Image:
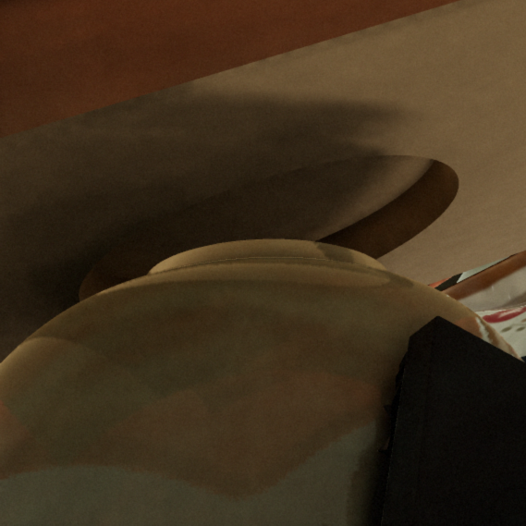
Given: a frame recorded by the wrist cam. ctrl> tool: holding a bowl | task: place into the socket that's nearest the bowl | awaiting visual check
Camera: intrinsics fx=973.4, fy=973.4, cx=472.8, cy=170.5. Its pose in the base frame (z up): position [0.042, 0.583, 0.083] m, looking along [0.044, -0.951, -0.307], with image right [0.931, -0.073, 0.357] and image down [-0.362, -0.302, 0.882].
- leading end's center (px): [269, 283]
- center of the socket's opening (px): [280, 246]
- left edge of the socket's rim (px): [86, 310]
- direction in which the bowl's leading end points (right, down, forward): [-0.09, -0.90, 0.44]
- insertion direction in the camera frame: [-0.36, -0.88, 0.31]
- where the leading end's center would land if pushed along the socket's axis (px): [259, 250]
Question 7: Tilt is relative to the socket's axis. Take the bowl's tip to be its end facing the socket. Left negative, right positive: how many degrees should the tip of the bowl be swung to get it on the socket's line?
-16°
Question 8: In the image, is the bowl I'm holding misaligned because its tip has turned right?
Yes
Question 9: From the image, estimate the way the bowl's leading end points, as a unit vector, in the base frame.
[0.26, -0.14, -0.96]
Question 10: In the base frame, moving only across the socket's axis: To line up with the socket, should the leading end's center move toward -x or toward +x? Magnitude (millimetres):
+x, 4 mm
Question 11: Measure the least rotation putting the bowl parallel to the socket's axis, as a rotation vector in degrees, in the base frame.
[8, 15, 0]
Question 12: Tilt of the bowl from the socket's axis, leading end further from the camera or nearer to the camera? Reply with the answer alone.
further
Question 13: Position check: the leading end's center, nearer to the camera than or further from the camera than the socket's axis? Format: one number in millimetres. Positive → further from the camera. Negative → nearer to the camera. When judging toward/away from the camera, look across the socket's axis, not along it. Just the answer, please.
-2
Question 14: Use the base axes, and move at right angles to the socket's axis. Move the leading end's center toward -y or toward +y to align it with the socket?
-y
